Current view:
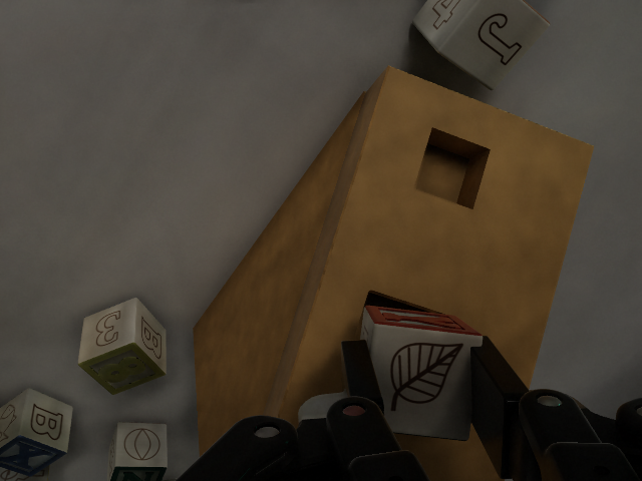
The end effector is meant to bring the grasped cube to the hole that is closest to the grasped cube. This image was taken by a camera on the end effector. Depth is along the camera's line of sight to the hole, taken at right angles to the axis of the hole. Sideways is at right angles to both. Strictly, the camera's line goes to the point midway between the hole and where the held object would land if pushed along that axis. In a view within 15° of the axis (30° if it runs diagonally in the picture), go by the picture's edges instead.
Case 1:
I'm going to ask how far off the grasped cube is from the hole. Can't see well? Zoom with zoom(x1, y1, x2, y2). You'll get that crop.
zoom(250, 190, 520, 460)
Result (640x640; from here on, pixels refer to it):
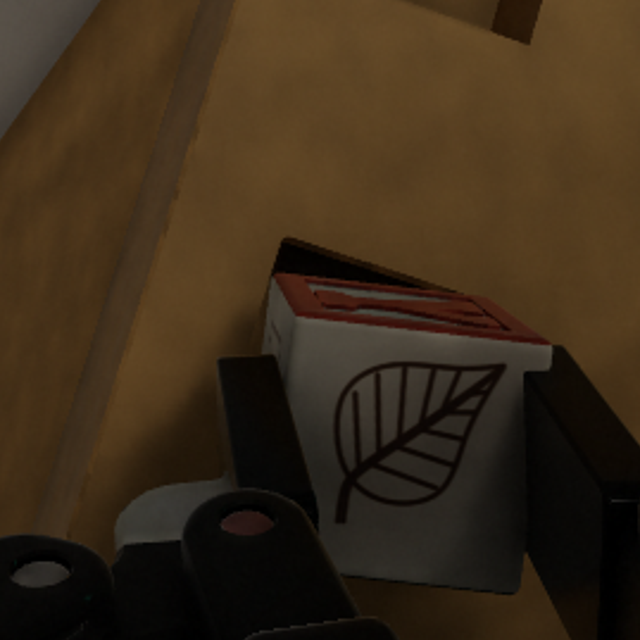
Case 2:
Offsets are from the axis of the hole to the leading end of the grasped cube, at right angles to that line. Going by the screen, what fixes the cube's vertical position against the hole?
Bring it higher
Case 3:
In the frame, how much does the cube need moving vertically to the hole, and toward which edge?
1.4 mm, toward the top edge
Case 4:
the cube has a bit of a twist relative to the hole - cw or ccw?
ccw
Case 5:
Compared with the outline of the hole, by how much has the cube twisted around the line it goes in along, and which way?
Anticlockwise, 12°.
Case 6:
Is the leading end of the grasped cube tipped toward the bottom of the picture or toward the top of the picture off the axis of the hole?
Up
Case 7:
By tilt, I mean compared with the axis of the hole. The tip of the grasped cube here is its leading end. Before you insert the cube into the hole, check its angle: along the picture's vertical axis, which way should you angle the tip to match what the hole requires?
Down
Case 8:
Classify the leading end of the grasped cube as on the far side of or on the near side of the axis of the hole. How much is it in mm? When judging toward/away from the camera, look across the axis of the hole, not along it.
2.8 mm to the near side
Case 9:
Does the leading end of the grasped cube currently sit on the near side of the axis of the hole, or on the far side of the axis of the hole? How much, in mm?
2.8 mm to the near side
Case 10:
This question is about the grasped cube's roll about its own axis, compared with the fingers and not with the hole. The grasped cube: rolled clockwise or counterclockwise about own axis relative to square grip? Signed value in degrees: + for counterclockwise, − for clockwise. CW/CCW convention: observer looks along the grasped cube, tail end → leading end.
-9
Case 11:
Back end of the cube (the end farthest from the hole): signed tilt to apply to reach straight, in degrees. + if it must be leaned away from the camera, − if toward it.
6°
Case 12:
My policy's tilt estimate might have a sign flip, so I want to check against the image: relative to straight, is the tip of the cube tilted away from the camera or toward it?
The tip is tilted away from the camera.
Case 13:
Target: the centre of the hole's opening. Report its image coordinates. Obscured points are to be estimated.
[354, 376]
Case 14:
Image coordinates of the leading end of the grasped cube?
[367, 392]
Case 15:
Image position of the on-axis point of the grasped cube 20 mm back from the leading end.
[393, 432]
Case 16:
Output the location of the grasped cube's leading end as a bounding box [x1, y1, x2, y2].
[243, 270, 491, 513]
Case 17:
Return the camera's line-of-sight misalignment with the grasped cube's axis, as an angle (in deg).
16
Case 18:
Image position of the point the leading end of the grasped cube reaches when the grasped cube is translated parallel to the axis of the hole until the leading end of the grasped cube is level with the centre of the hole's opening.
[333, 378]
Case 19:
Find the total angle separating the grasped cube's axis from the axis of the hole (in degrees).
11
